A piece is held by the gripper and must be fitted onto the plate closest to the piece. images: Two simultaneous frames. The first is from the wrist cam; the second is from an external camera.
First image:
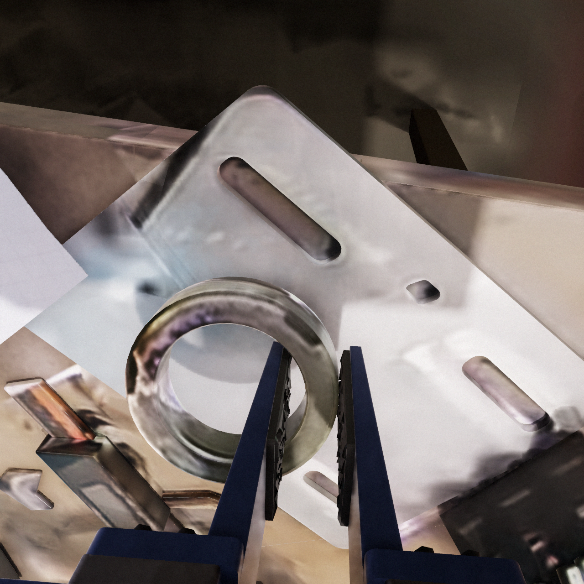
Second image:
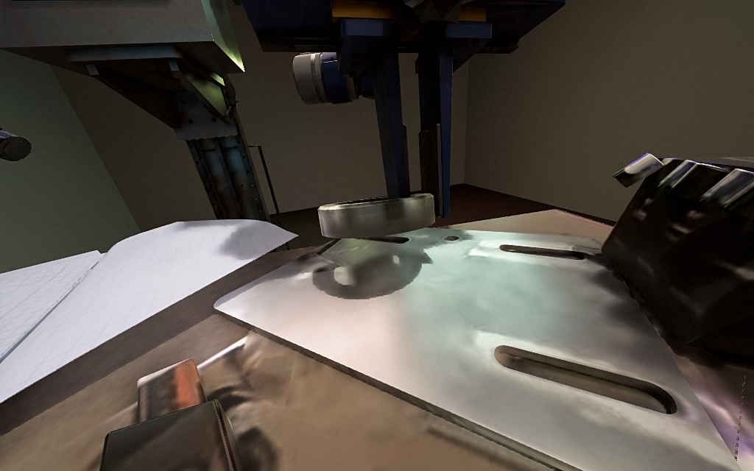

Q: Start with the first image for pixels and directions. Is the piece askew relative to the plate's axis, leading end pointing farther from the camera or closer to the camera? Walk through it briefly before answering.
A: Leading end at x=238, y=372
10 mm back along its center line: x=232, y=387
If it were straight, that would be at x=231, y=392
The difference has a component of 4.8 px closer to the camera
At about 2.37 px/mm, that's 4.8 / 2.37 = 2.0 mm
Its rear end leans asin(2.0 / 10) = 12° that way, so its leading end points farther from the camera
Answer: farther

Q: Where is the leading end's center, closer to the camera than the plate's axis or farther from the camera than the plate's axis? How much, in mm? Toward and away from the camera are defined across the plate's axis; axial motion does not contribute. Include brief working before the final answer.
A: The first image: leading end at x=238, y=372, plate at x=314, y=362
The second image: leading end at x=378, y=225, plate at x=426, y=270
Let g be the gap along the axis, d the offset away from the first image's camera, and s the offset to the right in the first image
s ≈ -26.3 mm
In the first image it looks 7.2 mm out along the axis: 0.6 g + 0.79 d + 0.08 s = 7.2
In the second image it looks 26.8 mm out along the axis: 0.85 g - 0.51 d + 0.13 s = 26.8
Solving: g = 29.3 mm, d = -10.5 mm
Answer: 10.5 mm closer

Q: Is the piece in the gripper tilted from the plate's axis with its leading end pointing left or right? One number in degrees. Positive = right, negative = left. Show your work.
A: Leading end at x=238, y=372
10 mm back along its center line: x=232, y=387
If it were straight, that would be at x=231, y=392
The difference has a component of 0.1 px right
At about 3.1 px/mm, that's 0.1 / 3.1 = 0.0 mm
Its rear end leans asin(0.0 / 10) = 0° that way
Answer: 0

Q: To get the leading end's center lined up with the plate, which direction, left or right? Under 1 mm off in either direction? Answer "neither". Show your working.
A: Leading end at x=238, y=372, plate at x=314, y=362
Gap along the axis ≈ 29.3 mm
Pushed straight on, it lands at x=253, y=325
Its miss has a component of 67.5 px left
Scale that way ≈ 2.57 px/mm
Offset = 67.5 / 2.57 = 26.3 mm
Answer: right
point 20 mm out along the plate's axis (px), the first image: x=309, y=395
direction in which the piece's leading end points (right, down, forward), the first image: [0.07, -0.31, 0.95]
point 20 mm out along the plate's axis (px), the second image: x=425, y=240
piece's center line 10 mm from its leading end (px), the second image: x=376, y=209
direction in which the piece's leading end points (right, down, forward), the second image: [0.11, 0.98, 0.19]
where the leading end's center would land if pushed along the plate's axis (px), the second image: x=382, y=266
